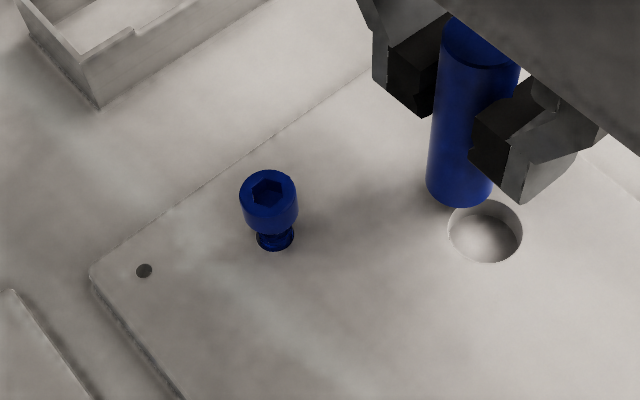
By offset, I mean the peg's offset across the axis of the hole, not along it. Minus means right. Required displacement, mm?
-8.0 mm
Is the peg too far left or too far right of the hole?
left
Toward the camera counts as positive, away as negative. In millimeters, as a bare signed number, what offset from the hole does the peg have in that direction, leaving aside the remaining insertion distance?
-9.3
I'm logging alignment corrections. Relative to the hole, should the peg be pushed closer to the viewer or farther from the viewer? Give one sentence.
It should be pushed closer to the viewer.
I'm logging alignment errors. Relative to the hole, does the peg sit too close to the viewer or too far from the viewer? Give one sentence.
It sits too far from the viewer.
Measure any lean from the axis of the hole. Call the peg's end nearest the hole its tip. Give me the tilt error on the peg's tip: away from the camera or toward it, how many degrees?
Toward the camera, 2°
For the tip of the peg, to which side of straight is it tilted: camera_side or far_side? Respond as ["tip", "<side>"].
["tip", "camera_side"]
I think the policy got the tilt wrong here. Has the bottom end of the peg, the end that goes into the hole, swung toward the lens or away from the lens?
toward
